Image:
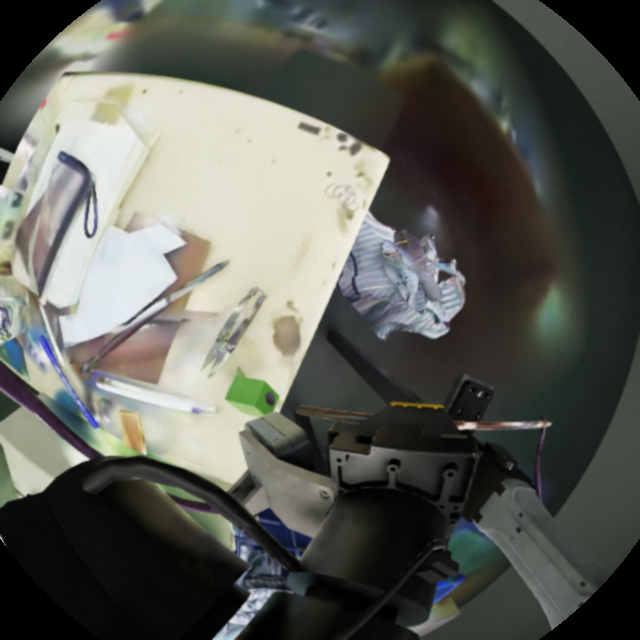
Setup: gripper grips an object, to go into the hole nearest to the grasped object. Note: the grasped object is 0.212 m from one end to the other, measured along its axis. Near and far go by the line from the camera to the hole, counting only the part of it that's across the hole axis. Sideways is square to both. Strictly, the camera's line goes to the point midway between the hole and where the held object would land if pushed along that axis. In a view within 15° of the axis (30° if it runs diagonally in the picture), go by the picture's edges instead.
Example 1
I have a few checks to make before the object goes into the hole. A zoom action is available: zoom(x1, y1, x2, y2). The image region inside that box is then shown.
zoom(240, 360, 340, 460)
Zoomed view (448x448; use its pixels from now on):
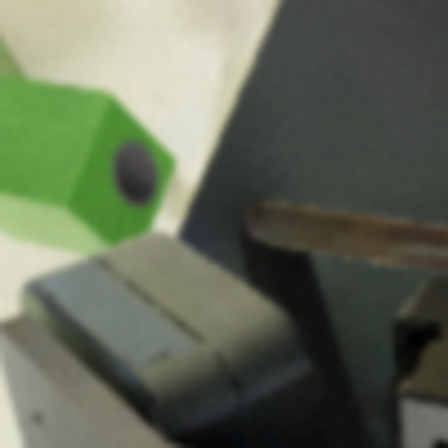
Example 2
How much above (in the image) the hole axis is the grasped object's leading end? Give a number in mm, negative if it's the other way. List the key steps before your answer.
Leading end at (255, 221), hole at (136, 174)
Gap along the axis ≈ 28.4 mm
Pushed straight in, it lands at (136, 199)
Its miss has a component of 24.7 px down in the image
Scale that way ≈ 4.74 px/mm
Offset = 24.7 / 4.74 = 5.2 mm
Final answer: -5.2
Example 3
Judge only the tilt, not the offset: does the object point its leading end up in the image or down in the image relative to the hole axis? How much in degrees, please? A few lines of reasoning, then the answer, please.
Leading end at (255, 221)
30 mm back along its center line: (396, 243)
If it were straight, that would be at (397, 242)
The difference has a component of 0.6 px down in the image
At about 5.28 px/mm, that's 0.6 / 5.28 = 0.1 mm
Its rear end leans asin(0.1 / 30) = 0° that way
Final answer: 0 degrees
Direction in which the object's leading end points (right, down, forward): [-0.91, 0.00, 0.42]
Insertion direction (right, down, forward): [-0.91, 0.00, 0.41]
